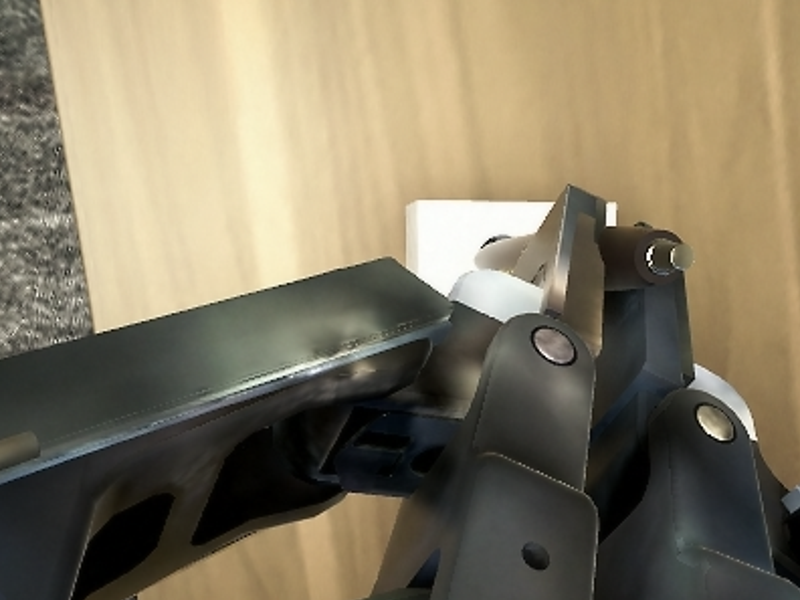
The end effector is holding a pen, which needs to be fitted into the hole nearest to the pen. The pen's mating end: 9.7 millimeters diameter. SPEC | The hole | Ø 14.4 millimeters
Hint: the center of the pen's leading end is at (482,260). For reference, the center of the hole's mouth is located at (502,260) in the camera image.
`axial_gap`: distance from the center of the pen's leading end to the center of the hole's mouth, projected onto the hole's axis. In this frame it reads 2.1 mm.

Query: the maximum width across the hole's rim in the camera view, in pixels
52

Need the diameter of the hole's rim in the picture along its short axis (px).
51

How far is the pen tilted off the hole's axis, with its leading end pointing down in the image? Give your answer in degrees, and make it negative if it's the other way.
+1

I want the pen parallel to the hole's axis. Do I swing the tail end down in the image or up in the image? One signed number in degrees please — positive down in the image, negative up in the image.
+1

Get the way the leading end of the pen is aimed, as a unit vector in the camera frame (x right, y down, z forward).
[-0.20, -0.04, 0.98]

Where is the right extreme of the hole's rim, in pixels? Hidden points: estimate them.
(528,260)

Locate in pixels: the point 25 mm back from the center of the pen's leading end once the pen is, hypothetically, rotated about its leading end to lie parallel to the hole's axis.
(499,262)

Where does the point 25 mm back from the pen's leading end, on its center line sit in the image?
(500,260)

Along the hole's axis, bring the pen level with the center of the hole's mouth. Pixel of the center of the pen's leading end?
(481,260)

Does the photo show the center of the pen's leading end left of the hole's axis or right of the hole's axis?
Left
